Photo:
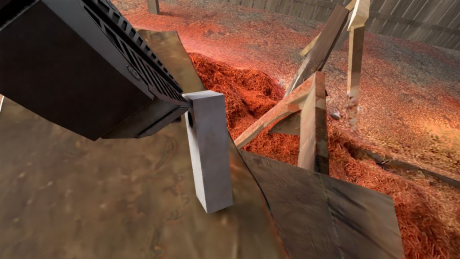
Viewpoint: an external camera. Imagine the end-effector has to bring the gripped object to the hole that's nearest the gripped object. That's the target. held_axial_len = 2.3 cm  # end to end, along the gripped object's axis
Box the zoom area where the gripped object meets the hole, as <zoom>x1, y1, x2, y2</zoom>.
<zoom>130, 60, 230, 160</zoom>
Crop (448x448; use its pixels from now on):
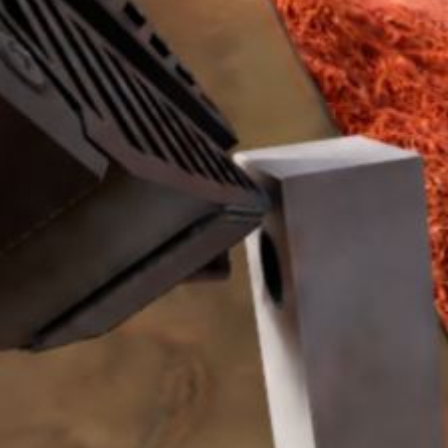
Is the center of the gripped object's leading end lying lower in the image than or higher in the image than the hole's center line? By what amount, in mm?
2.0 mm higher
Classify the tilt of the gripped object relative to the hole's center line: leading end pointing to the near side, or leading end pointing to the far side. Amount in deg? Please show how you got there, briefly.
Leading end at [226, 261]
10 mm back along its center line: [152, 267]
If it were straight, that would be at [152, 275]
The difference has a component of 1.0 px to the near side
At about 0.99 px/mm, that's 1.0 / 0.99 = 1.0 mm
Its back end leans asin(1.0 / 10) = 6° that way, so its leading end points to the far side
Answer: 6 degrees to the far side
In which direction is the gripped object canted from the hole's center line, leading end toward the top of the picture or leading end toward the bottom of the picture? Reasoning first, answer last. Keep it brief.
Leading end at [226, 261]
10 mm back along its center line: [152, 267]
If it were straight, that would be at [152, 275]
The difference has a component of 7.0 px toward the top of the picture
At about 7.56 px/mm, that's 7.0 / 7.56 = 0.9 mm
Its back end leans asin(0.9 / 10) = 5° that way, so its leading end points toward the bottom of the picture
Answer: Down
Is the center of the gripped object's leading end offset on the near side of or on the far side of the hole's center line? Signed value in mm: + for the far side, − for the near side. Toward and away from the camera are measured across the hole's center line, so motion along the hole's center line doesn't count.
+8.1
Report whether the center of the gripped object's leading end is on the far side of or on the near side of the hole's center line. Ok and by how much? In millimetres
8.1 mm to the far side
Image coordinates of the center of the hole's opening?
[270, 267]
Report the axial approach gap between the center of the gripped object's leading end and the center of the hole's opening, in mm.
3.9
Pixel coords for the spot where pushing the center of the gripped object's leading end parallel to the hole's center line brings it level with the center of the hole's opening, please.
[253, 256]
